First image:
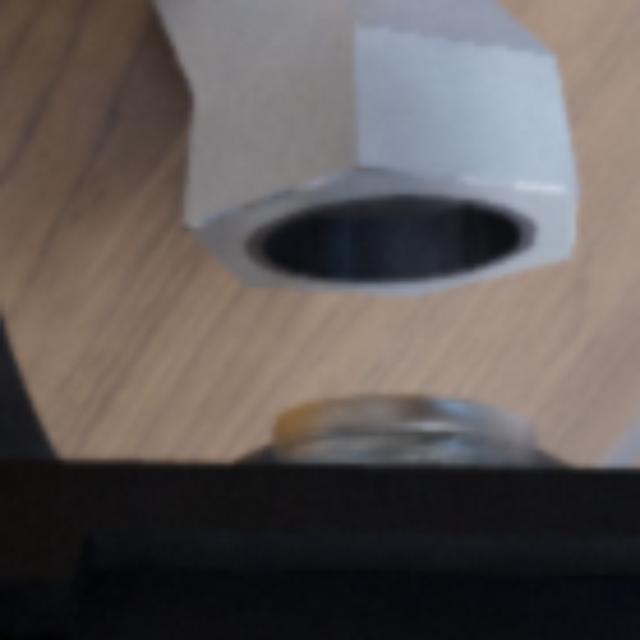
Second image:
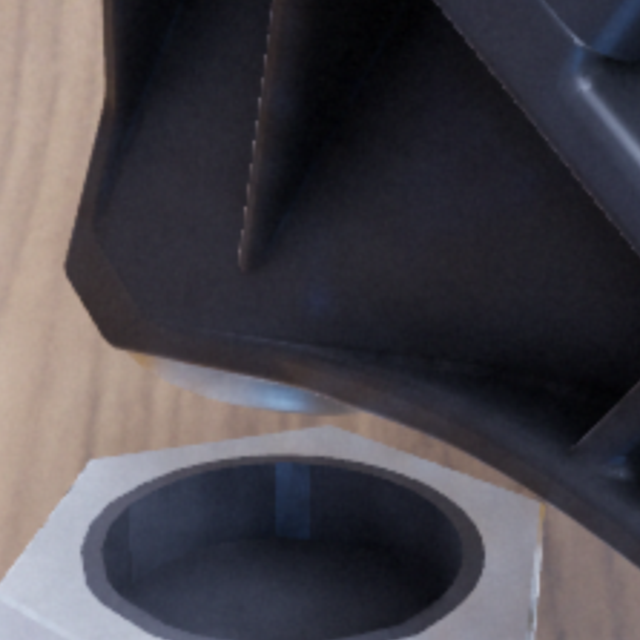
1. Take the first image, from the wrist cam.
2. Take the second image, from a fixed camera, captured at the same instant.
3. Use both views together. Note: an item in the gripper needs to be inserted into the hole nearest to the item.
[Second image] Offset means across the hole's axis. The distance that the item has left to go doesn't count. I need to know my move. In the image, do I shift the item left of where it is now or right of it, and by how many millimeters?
Left of it, 0.7 mm
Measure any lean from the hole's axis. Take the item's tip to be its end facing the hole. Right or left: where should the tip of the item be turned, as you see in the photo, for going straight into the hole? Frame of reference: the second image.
right
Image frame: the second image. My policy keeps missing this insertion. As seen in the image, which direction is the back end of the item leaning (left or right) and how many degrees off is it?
Right, 6.4 degrees
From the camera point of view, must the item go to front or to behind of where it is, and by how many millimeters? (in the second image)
To behind, 1.9 mm
